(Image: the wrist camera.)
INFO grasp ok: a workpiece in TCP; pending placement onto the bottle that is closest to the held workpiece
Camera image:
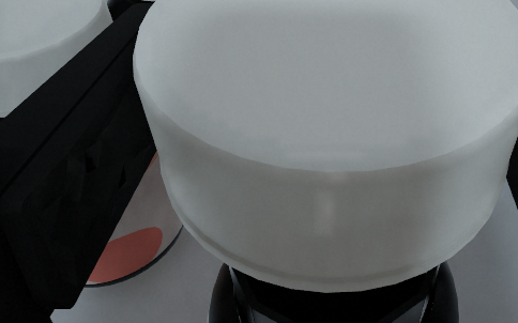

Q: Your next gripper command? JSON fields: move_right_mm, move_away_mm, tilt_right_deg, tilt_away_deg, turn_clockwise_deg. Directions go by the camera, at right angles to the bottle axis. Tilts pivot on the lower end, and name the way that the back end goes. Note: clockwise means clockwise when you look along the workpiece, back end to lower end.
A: {"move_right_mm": -0.1, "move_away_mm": 4.7, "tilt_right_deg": 0, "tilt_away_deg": 0, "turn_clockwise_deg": 0}
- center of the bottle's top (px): [336, 225]
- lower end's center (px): [338, 127]
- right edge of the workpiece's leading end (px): [500, 128]
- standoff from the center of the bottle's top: 32.7 mm
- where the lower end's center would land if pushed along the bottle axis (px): [336, 247]
